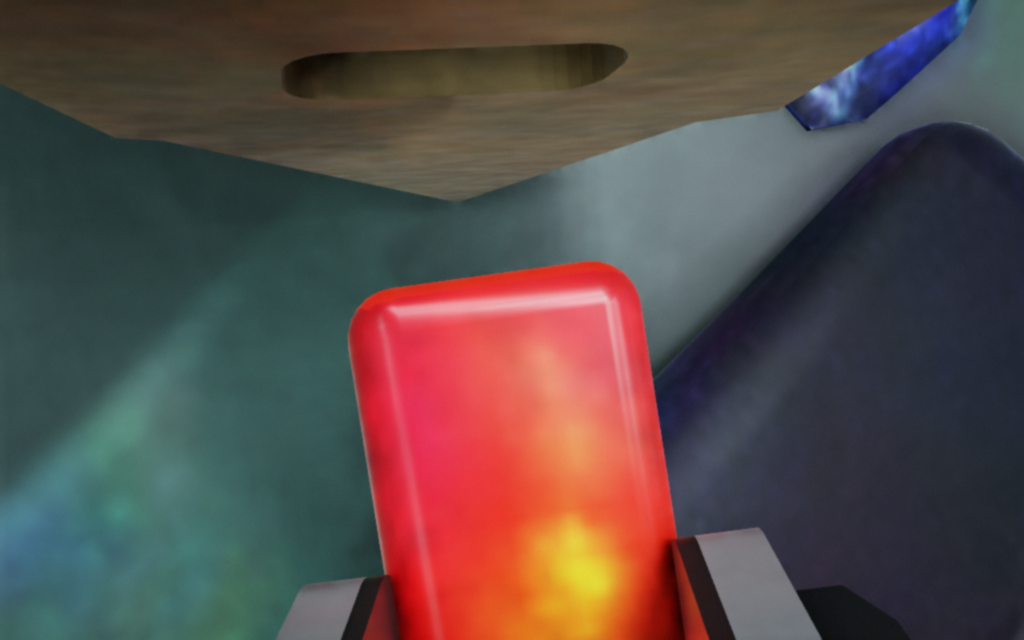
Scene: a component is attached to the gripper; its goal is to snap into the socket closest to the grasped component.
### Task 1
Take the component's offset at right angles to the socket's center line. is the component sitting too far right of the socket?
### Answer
yes
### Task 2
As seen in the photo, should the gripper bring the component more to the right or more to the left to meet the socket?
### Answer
It should bring it more to the left.
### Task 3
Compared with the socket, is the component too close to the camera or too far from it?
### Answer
Too close
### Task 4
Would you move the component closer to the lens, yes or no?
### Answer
No
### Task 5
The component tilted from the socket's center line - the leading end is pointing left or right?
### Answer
Left
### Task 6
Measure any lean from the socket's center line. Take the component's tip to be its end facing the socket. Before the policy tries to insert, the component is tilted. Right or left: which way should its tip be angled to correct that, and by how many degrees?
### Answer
Right, 6 degrees
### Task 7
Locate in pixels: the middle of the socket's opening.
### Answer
(450, 74)
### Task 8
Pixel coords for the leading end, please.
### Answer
(483, 274)
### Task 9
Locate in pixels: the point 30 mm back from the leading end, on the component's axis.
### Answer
(539, 625)
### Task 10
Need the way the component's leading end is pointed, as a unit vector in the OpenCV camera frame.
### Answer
[-0.16, -0.99, -0.02]
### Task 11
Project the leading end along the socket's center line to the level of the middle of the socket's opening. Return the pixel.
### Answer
(472, 62)
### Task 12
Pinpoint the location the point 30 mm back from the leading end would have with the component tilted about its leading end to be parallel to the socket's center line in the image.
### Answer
(502, 629)
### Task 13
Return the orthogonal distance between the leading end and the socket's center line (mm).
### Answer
3.8 mm
